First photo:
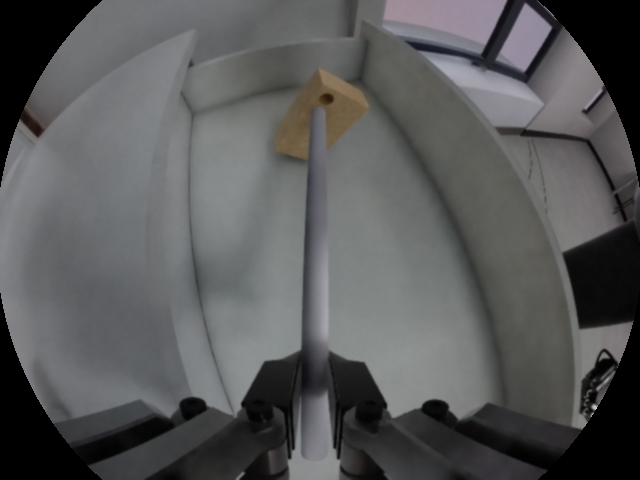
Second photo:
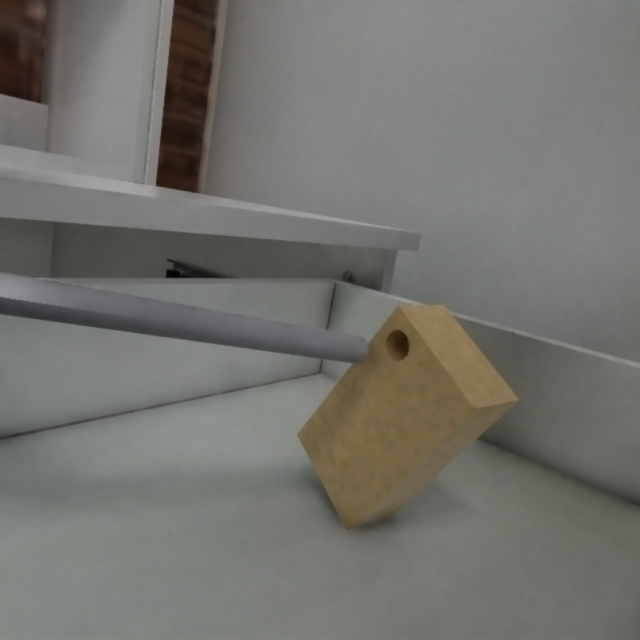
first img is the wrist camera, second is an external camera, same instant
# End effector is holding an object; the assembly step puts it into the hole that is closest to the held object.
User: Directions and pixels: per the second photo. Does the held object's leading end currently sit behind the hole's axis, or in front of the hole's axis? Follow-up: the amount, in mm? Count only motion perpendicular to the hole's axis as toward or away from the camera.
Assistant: 9 mm behind

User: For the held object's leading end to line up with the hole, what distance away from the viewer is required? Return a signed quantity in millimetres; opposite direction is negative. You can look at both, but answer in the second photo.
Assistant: -9

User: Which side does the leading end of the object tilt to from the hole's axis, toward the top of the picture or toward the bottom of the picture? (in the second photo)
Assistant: down

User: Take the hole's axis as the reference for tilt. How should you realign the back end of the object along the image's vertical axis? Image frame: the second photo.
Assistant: Tilt it down

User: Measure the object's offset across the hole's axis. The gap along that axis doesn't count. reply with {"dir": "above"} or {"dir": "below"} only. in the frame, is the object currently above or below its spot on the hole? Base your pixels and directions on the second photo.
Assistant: {"dir": "below"}

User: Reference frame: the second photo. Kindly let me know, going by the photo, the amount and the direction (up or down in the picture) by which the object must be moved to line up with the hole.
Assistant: Up, 1 mm

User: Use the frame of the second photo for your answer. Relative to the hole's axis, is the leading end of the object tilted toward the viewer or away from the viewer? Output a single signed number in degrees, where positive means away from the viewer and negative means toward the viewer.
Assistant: -4

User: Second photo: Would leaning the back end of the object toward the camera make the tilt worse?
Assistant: No
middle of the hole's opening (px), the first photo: (326, 99)
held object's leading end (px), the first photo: (318, 111)
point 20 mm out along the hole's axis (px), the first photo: (330, 113)
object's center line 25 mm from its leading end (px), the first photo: (317, 128)
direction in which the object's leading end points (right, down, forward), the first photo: [0.00, -0.90, 0.44]
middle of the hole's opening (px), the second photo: (397, 345)
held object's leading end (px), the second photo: (361, 350)
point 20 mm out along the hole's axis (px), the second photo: (361, 347)
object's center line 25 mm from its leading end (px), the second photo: (309, 342)
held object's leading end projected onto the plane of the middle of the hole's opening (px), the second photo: (380, 349)
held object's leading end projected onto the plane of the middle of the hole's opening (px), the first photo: (316, 103)

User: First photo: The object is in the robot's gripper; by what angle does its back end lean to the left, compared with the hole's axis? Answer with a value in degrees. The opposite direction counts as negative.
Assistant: 6

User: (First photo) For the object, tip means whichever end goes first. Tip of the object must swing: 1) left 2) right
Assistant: 1
